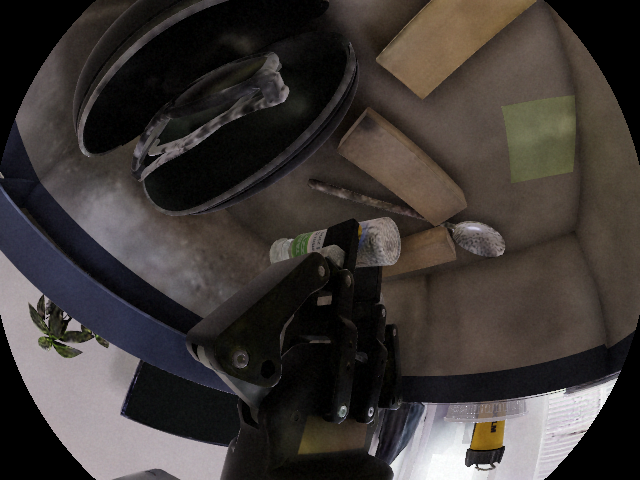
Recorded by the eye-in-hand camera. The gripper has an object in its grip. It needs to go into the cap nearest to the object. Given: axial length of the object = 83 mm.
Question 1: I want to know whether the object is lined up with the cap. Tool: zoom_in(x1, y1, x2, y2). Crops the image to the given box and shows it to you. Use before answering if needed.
zoom_in(250, 180, 400, 330)
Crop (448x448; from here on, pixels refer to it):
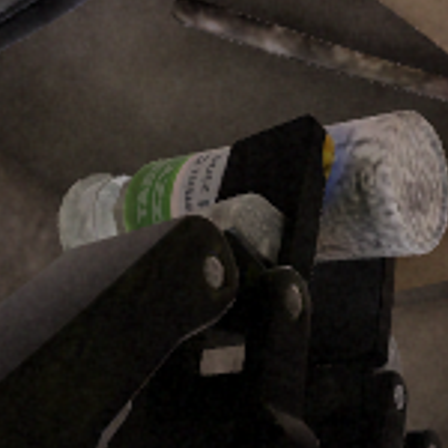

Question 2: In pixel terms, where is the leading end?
[146, 216]

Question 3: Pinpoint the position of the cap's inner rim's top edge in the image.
[115, 177]

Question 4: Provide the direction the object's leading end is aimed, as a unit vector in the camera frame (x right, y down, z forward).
[-0.71, 0.12, 0.69]

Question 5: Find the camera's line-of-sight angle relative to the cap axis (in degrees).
44°

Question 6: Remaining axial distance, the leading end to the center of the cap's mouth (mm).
6.2 mm

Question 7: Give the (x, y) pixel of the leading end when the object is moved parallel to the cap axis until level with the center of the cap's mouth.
[131, 222]

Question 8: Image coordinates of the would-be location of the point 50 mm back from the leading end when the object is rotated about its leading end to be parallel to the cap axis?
[293, 161]

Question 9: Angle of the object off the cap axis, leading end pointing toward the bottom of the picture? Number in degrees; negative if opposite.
-9

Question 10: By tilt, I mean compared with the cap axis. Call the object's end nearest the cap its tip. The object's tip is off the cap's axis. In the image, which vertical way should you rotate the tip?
Down

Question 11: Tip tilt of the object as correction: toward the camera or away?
As correction, the tip should be tilted 6° toward the camera.

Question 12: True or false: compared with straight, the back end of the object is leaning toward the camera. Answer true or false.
true
